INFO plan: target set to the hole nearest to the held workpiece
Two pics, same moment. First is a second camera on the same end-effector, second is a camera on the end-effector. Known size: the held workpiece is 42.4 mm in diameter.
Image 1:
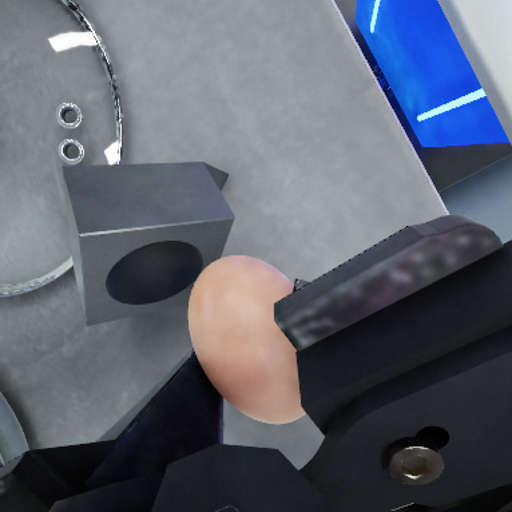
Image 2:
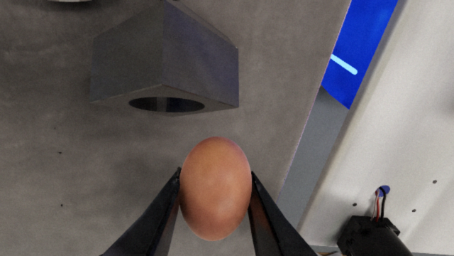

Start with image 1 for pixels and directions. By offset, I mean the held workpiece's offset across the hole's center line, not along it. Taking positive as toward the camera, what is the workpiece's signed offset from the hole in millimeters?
+18 mm

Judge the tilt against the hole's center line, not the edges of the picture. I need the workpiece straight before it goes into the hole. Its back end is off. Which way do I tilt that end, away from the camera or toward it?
Toward the camera.

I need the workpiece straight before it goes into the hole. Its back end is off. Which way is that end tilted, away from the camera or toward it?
Away from the camera.

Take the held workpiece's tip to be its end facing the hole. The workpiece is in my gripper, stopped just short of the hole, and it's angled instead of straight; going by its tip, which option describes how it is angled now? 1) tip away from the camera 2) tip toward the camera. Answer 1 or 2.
2

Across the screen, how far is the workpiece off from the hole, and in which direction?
25 mm to the right
